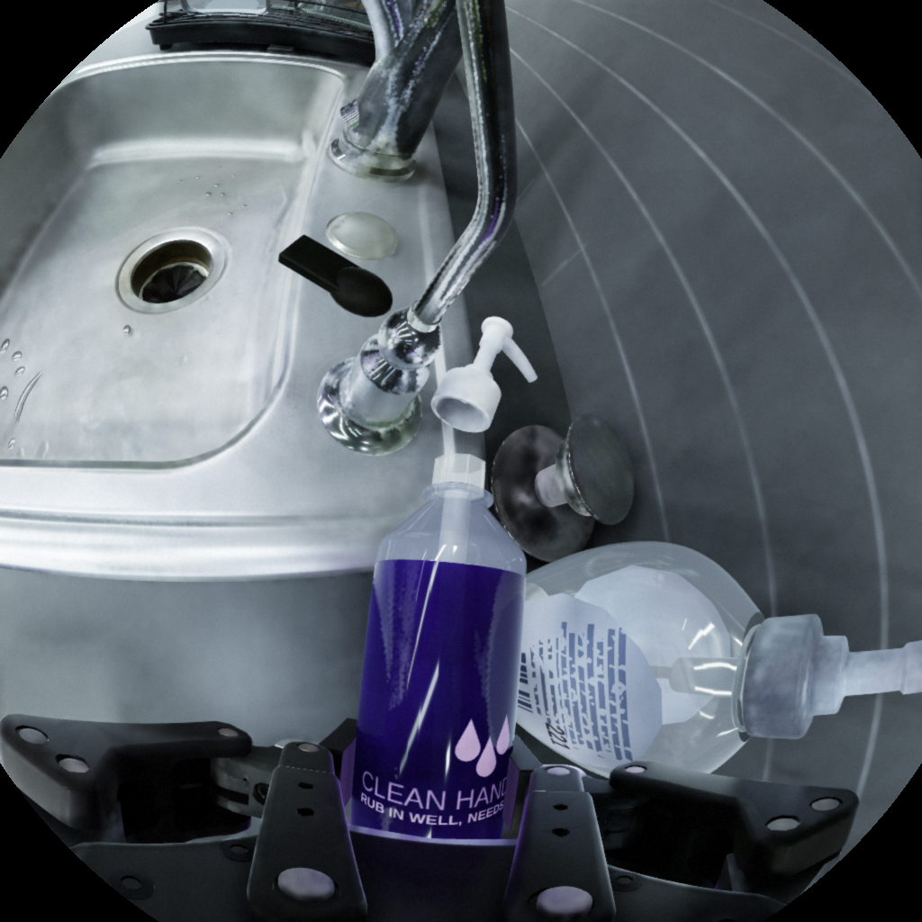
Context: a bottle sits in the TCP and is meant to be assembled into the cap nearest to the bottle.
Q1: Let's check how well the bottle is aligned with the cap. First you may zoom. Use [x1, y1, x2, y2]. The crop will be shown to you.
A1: [300, 270, 650, 620]
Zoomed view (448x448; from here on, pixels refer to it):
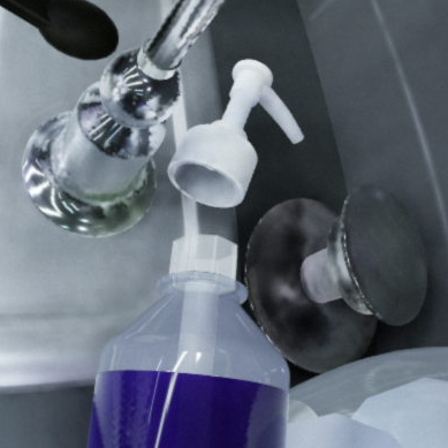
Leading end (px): (205, 248)
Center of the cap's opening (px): (204, 185)
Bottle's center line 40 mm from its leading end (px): (191, 395)
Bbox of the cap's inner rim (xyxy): [173, 163, 236, 205]
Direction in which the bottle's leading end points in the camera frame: [0.09, -0.90, 0.43]
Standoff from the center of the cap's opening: 19.9 mm
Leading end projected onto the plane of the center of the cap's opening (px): (229, 190)
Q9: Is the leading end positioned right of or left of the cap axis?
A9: Right
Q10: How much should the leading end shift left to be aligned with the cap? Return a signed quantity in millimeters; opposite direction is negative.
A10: +7.4
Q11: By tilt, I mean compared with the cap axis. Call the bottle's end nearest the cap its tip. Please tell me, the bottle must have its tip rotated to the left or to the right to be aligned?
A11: To the right.
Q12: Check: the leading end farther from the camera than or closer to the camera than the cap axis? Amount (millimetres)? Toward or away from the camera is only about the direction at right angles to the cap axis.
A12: Closer, 2.8 mm
